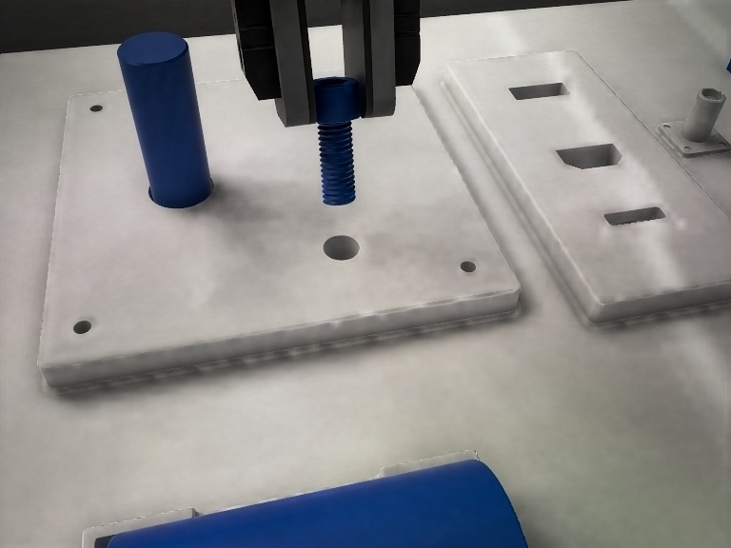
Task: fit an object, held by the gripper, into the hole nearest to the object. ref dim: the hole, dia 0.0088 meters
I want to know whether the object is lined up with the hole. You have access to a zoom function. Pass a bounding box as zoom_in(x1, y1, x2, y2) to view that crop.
zoom_in(250, 60, 500, 310)
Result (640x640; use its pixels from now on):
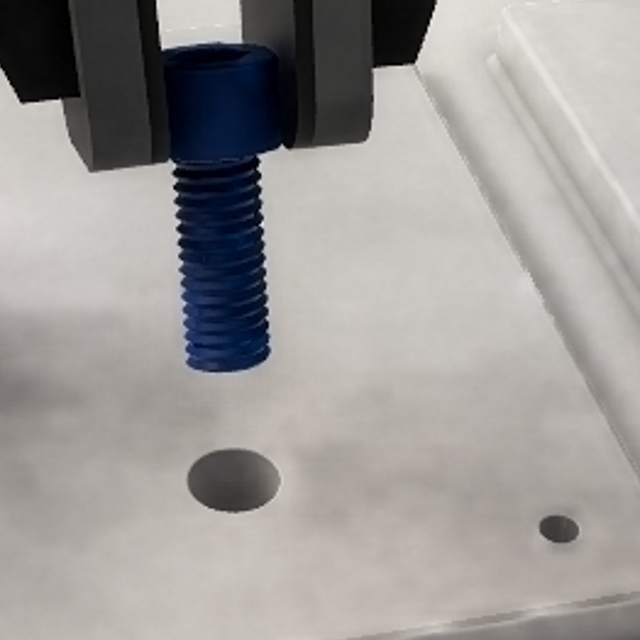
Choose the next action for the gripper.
Tilt the object's back end 3° right and 20° toward the camera, pivoting on its lower end. Shift the object 0.5 mm right and 4.3 mm toward the camera. Then slide it straight in.
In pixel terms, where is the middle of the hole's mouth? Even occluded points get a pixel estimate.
[234, 479]
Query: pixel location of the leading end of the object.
[228, 358]
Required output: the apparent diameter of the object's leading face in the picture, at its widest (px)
85 px
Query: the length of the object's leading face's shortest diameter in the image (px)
29 px
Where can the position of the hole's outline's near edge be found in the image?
[234, 511]
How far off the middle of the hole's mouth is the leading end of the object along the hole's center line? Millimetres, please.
11.7 mm
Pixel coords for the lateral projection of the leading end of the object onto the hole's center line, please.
[234, 387]
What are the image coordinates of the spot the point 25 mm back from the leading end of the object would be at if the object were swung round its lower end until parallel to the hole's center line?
[228, 129]
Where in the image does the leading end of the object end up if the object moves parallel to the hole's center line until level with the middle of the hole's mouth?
[228, 449]
